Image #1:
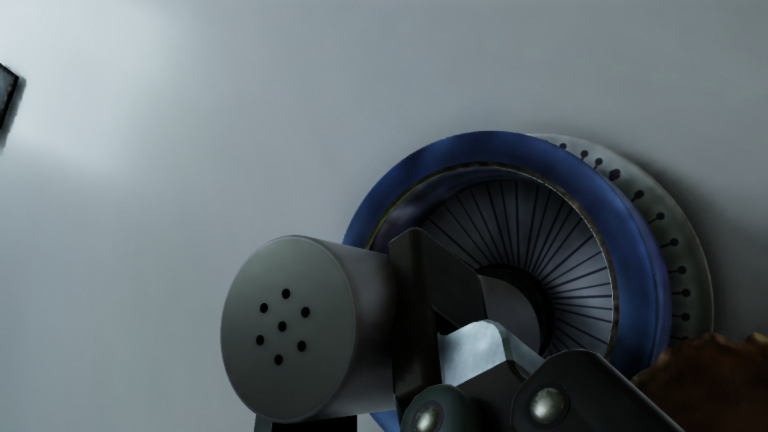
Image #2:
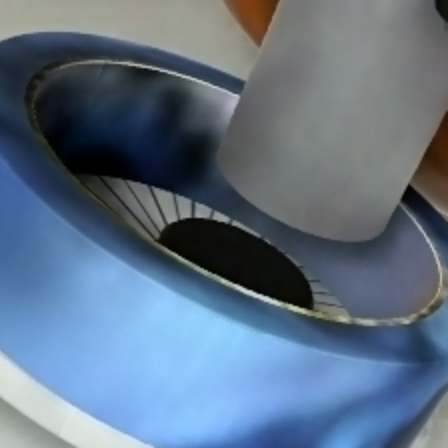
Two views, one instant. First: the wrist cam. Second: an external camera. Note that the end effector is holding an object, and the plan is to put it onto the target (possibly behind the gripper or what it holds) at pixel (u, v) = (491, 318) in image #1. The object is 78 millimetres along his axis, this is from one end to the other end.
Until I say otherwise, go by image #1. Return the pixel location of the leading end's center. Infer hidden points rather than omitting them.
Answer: (483, 336)

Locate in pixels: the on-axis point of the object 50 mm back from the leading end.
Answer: (377, 331)

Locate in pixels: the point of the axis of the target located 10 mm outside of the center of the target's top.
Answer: (477, 319)

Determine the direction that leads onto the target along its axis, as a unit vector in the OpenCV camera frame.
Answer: [0.52, 0.12, 0.85]

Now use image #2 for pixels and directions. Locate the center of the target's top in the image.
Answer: (240, 264)

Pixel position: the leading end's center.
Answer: (302, 186)

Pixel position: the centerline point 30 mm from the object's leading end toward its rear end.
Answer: (378, 26)

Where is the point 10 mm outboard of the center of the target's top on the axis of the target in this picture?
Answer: (265, 217)

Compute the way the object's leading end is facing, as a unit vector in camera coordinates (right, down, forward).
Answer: [-0.37, 0.74, 0.56]

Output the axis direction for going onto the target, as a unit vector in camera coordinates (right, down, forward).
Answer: [-0.43, 0.75, 0.50]

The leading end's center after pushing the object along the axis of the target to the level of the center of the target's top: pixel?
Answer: (262, 262)

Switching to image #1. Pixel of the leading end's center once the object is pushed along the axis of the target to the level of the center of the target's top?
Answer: (505, 333)

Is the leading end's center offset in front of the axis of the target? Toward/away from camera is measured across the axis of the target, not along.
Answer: yes

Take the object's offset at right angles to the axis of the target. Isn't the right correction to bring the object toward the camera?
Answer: No

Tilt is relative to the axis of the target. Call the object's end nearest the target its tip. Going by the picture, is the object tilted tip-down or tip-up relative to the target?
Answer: tip-down

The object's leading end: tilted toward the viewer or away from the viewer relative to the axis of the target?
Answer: toward

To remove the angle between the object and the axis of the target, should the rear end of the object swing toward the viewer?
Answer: yes

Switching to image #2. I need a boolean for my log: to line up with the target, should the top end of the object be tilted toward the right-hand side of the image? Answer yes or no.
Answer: yes

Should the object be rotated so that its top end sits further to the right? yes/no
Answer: yes
